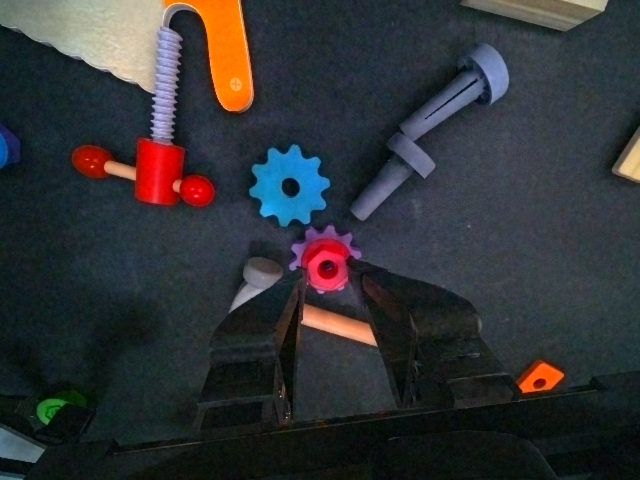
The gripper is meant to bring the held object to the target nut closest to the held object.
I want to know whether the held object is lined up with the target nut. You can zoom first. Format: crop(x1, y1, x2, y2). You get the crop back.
crop(260, 200, 370, 310)
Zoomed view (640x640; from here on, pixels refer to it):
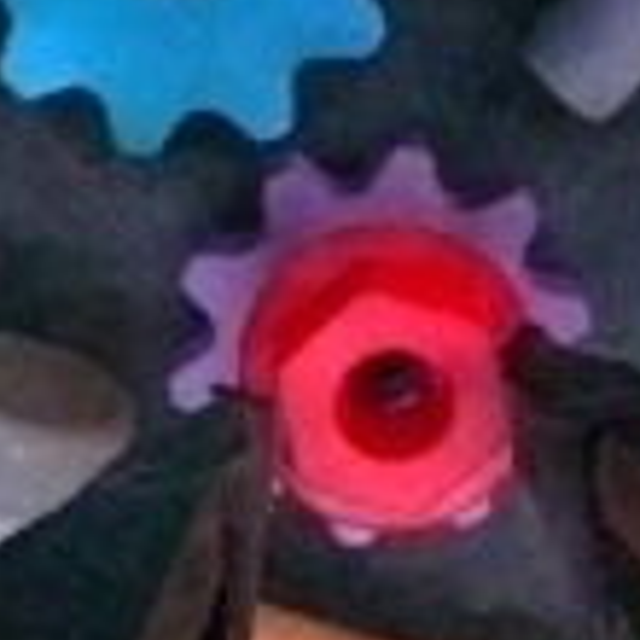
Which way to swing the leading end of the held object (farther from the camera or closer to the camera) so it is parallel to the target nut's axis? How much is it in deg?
0 deg
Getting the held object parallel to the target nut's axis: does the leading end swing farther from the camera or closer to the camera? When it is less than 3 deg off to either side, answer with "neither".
neither
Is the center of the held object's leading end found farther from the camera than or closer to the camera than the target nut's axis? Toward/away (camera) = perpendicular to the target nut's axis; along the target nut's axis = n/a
Closer
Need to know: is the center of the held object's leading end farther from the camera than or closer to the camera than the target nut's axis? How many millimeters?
Closer, 5 mm
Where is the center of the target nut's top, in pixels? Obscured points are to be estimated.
(392, 401)
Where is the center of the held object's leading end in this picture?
(386, 361)
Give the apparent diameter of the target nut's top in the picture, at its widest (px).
296 px
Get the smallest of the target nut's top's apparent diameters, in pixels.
271 px
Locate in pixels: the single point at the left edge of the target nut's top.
(246, 426)
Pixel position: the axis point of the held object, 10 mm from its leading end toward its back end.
(392, 395)
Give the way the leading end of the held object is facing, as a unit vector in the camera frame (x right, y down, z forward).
[-0.04, -0.29, 0.96]
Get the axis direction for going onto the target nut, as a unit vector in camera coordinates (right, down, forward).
[-0.04, -0.29, 0.96]
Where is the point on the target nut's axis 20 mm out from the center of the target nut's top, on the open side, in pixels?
(406, 479)
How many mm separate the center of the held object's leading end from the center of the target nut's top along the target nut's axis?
0 mm
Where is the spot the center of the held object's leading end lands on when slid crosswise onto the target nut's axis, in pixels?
(392, 402)
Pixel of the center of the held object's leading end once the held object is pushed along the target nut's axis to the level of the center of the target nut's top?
(385, 361)
